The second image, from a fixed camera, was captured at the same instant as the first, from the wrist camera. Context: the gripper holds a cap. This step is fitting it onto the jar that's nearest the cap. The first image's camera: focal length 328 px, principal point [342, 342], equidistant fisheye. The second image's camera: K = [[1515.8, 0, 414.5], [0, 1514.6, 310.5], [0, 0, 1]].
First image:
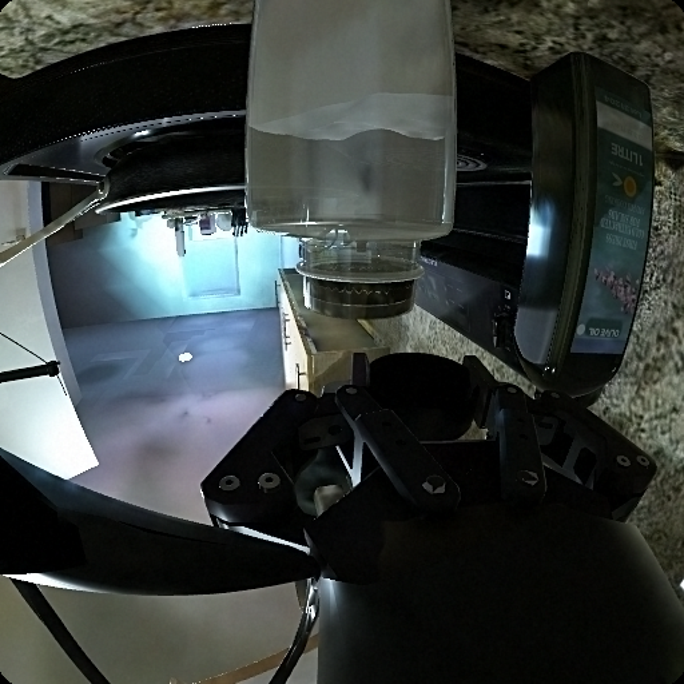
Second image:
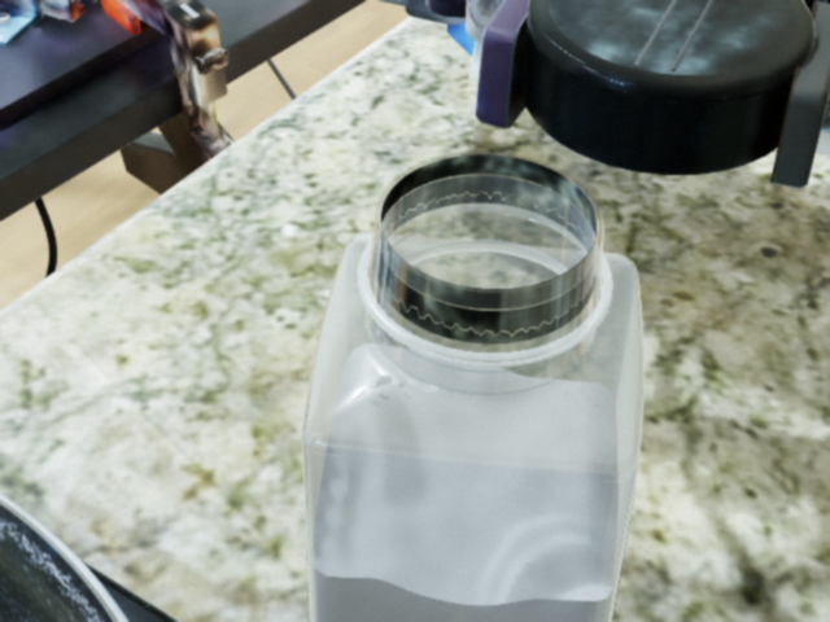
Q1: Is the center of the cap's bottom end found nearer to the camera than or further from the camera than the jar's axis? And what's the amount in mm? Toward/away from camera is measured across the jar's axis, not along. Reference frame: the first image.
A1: Nearer, 7.1 mm
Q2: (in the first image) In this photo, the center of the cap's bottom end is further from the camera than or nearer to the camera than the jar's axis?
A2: Nearer
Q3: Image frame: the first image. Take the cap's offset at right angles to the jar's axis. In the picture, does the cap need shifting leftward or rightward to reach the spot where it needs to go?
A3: It needs shifting leftward.
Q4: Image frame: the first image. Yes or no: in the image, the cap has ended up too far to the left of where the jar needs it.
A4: No
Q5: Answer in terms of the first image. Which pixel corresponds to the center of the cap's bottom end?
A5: [423, 376]
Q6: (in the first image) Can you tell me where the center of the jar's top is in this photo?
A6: [359, 302]
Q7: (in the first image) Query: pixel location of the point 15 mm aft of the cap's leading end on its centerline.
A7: [418, 403]
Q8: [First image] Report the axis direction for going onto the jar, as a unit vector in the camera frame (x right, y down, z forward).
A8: [0.01, -0.92, -0.39]
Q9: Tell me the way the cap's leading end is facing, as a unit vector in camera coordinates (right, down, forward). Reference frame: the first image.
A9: [0.02, -0.92, -0.38]
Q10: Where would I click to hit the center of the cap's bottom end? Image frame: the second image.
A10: [658, 96]
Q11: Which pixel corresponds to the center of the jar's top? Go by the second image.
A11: [489, 218]
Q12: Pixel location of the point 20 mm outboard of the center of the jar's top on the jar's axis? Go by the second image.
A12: [494, 140]
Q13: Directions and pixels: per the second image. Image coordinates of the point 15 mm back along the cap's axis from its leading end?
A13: [668, 30]
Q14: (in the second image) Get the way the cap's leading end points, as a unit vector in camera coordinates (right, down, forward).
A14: [-0.01, 0.76, 0.65]
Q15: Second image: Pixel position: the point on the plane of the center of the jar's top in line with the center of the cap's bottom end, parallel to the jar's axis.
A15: [640, 218]
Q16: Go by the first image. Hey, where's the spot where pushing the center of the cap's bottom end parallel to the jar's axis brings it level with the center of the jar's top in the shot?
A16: [430, 312]
